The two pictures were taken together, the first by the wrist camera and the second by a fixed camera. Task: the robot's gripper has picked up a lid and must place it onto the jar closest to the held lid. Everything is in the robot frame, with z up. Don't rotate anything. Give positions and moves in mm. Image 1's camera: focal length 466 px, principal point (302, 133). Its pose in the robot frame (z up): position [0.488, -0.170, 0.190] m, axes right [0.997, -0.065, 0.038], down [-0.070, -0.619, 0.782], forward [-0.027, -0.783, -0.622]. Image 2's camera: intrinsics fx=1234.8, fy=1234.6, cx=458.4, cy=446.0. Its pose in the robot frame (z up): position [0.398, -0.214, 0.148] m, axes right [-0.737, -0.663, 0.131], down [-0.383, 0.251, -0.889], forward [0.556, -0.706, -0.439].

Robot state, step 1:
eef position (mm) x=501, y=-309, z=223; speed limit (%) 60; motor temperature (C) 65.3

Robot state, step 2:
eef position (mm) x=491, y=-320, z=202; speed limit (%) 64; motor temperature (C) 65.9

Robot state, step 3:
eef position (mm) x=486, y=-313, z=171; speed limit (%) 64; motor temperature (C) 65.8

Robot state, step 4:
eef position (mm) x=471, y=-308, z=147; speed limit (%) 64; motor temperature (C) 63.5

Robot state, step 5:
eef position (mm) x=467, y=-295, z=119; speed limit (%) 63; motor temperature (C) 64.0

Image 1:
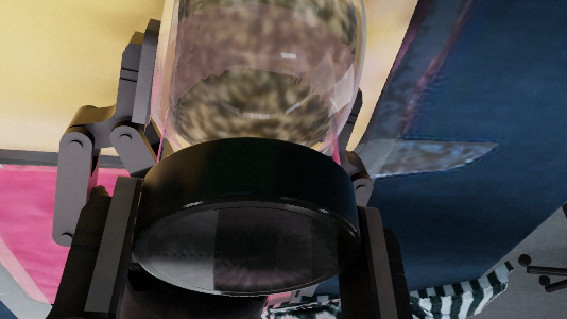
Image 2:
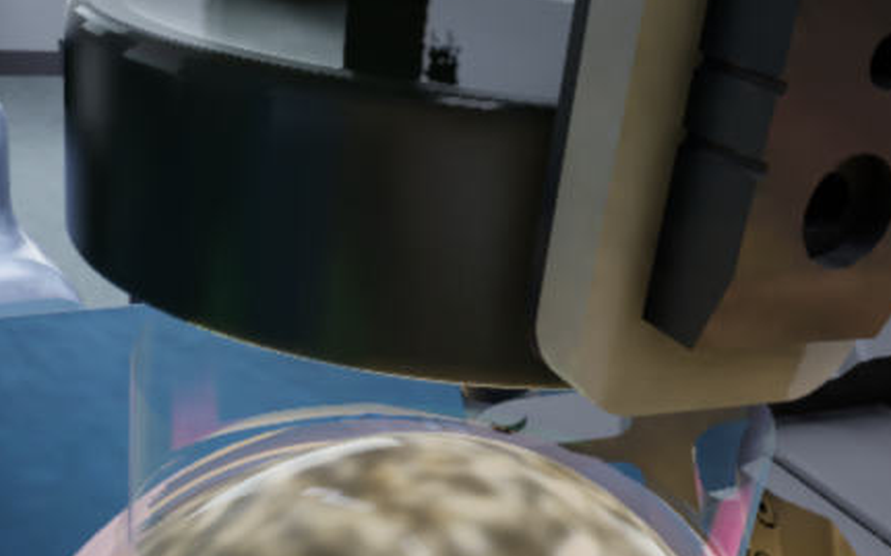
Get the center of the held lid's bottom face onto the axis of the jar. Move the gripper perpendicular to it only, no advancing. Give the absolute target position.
x=466, y=-298, z=119

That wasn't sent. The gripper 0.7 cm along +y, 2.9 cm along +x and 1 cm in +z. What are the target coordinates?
x=496, y=-288, z=129

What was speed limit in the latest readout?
63%

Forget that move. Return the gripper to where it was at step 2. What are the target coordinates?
x=491, y=-320, z=202
